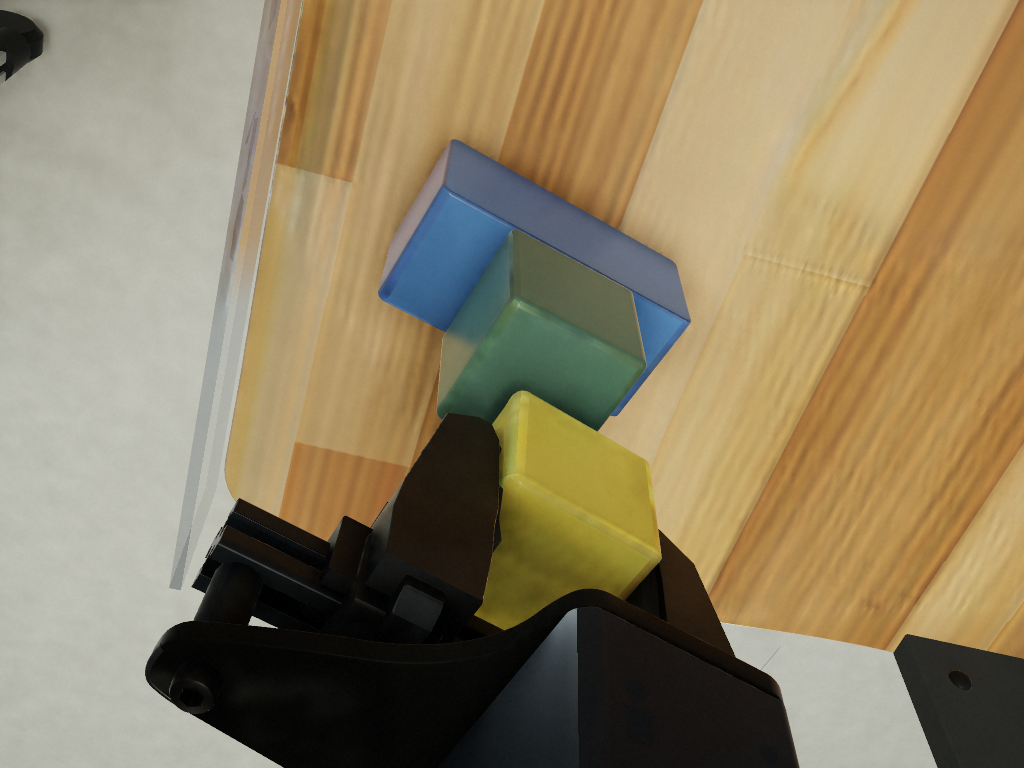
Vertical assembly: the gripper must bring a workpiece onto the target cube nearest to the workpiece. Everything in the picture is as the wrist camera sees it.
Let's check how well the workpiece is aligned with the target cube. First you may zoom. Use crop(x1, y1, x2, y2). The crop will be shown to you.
crop(270, 220, 750, 700)
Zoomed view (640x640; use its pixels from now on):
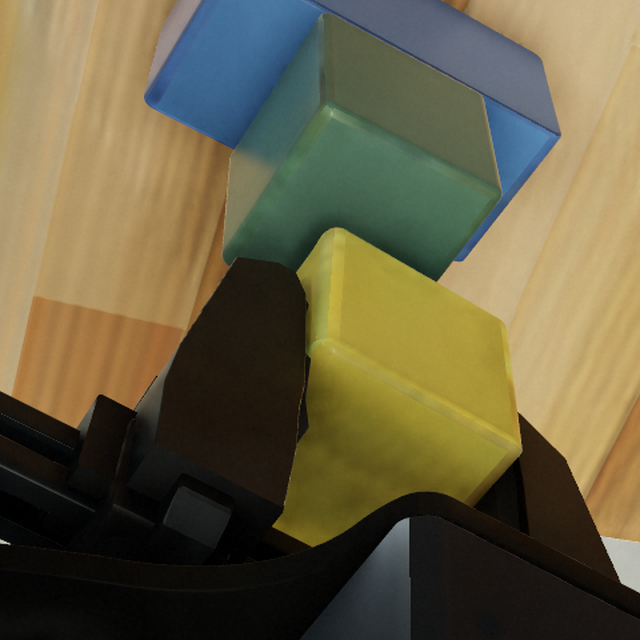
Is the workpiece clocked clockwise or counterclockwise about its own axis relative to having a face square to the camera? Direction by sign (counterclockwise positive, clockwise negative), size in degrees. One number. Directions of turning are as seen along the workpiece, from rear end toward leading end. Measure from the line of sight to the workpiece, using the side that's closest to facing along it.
-32
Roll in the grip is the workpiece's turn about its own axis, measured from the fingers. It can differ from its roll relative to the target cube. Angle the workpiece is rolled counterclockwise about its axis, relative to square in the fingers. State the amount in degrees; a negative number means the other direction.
-1
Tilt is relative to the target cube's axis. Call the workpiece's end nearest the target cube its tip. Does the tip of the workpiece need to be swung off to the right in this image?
No.
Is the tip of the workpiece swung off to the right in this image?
Yes.
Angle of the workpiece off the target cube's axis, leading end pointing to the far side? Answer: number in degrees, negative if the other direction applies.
+5
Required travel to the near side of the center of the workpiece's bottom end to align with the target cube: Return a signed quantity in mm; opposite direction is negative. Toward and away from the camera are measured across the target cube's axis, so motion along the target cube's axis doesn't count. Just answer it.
+13.6
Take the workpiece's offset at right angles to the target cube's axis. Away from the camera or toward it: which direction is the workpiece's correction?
Toward the camera.
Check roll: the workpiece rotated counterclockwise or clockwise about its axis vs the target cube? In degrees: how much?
Clockwise, 2°
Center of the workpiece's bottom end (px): [362, 348]
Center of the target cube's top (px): [360, 231]
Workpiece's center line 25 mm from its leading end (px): [359, 459]
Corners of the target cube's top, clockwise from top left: [325, 103], [507, 196], [391, 347], [217, 265]
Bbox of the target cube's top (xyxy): [217, 103, 507, 347]
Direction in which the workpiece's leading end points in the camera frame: [0.04, -0.48, 0.88]
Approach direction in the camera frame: [0.00, -0.55, 0.84]
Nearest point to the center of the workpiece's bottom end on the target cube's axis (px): [361, 268]
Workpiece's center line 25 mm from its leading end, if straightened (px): [367, 471]
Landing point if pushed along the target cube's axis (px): [361, 310]
